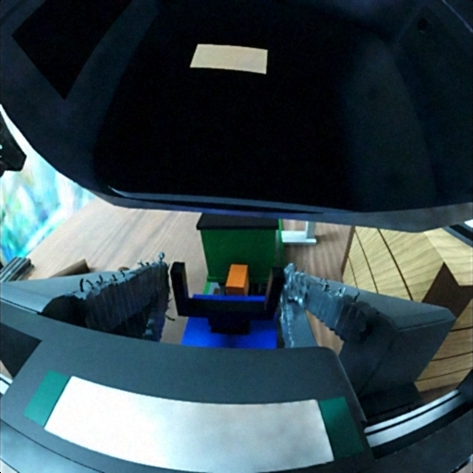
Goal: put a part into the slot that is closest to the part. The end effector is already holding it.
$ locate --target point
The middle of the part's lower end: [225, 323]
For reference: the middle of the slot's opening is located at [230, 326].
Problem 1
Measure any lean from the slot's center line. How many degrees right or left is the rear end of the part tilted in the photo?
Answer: 7° right.
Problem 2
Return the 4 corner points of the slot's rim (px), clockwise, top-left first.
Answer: [214, 319], [248, 320], [247, 333], [211, 331]
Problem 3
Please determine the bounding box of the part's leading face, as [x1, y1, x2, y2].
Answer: [208, 317, 241, 328]
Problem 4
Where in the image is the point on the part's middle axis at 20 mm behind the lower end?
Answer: [226, 301]
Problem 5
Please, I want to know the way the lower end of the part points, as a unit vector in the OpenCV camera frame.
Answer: [-0.06, 0.84, 0.55]
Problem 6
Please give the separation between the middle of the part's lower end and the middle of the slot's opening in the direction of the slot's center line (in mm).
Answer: 3.9
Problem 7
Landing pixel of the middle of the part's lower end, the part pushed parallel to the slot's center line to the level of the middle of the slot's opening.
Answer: [226, 326]
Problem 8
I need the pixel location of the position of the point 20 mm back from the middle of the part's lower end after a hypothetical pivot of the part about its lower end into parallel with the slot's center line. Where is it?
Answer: [221, 302]
